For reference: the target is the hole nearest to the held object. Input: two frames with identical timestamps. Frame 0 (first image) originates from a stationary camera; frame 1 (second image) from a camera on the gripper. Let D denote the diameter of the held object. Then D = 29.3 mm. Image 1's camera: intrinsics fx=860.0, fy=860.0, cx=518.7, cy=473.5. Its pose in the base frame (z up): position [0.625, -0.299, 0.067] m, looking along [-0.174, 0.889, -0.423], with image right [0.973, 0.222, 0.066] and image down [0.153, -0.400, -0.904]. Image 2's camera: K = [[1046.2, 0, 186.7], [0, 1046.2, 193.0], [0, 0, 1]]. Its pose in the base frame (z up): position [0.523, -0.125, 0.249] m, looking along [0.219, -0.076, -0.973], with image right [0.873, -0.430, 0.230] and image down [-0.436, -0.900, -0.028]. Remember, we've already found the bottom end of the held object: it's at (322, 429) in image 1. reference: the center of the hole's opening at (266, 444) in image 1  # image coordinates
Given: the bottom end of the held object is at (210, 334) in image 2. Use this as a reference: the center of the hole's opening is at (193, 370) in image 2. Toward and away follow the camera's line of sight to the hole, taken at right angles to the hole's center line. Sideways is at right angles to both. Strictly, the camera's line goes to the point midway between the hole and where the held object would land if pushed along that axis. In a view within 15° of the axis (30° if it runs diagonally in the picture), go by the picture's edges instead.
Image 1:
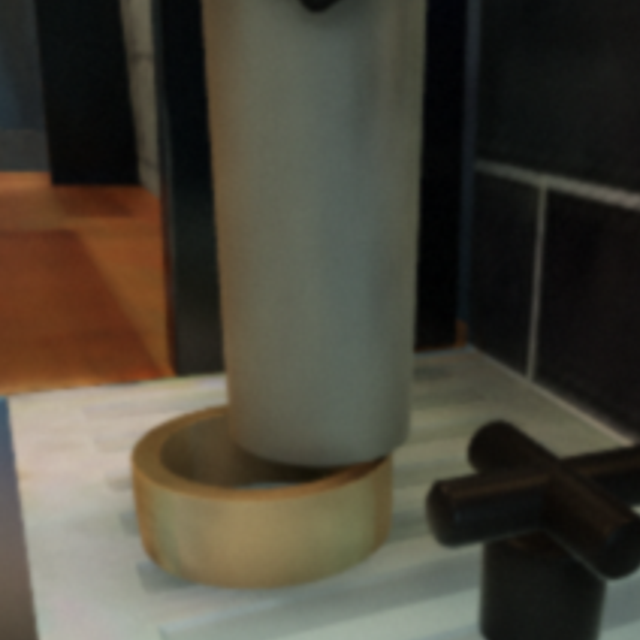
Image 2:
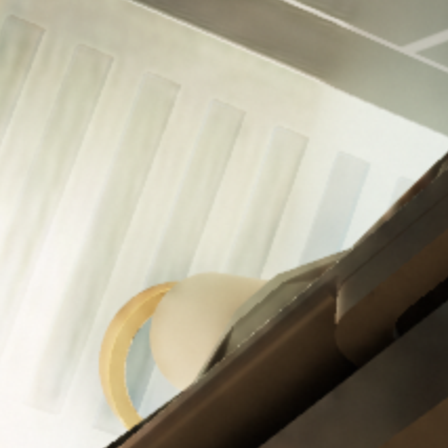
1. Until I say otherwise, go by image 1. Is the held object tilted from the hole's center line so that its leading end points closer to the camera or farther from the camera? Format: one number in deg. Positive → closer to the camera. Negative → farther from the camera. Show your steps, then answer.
If it were straight, the held object would be seen about 68° from end-on
It's seen about 66° from end-on
Its back end leans 68 - 66 = 2° closer to the camera, so its leading end points farther from the camera
Answer: -2
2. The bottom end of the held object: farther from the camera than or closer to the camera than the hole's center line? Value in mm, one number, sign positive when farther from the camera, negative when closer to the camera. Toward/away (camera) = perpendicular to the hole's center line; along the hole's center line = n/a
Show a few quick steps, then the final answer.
Image 1: leading end at (322, 429), hole at (266, 444)
Image 2: leading end at (210, 334), hole at (193, 370)
Let g be the gap along the axis, d the offset away from image 1's camera, and s the offset to the right in image 1
s ≈ 9.1 mm
In image 1 it looks 2.0 mm out along the axis: 0.92 g + 0.39 d - 0.01 s = 2.0
In image 2 it looks -0.7 mm out along the axis: 0.27 g - 0.96 d + 0.1 s = -0.7
Solving: g = 1.4 mm, d = 2.1 mm
Answer: 2.1
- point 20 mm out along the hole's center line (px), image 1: (258, 324)
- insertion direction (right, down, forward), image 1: [-0.07, 0.90, 0.42]
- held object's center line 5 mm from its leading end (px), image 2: (216, 336)
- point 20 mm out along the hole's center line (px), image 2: (215, 383)
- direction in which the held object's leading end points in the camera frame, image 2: [-0.26, 0.03, 0.97]
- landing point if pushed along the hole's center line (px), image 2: (208, 333)
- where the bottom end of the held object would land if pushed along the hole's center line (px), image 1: (322, 437)
